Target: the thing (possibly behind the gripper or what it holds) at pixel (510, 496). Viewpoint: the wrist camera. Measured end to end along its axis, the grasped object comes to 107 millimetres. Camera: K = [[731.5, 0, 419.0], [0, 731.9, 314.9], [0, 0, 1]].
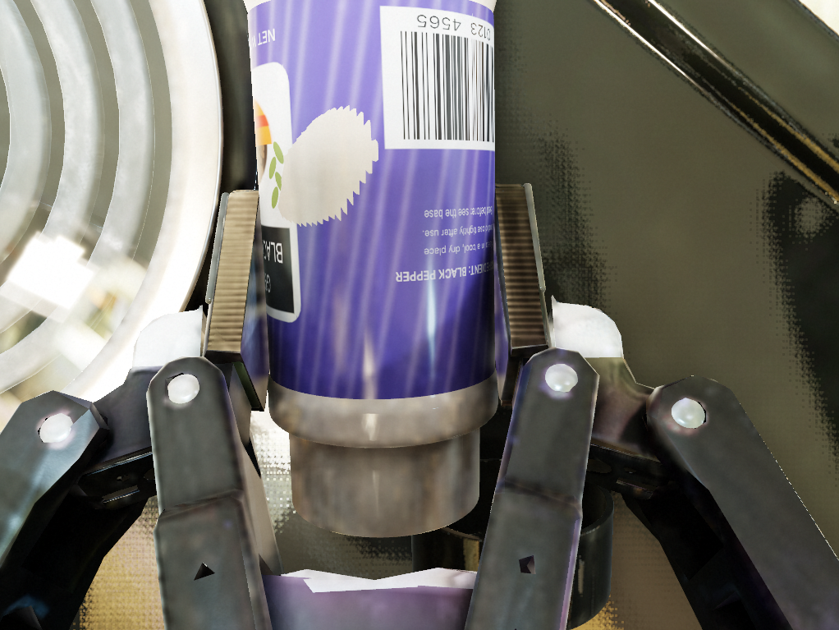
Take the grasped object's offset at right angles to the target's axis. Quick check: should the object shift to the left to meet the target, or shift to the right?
It should shift to the right.
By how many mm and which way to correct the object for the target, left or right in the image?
26.2 mm right
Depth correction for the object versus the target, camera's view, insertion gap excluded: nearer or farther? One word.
farther
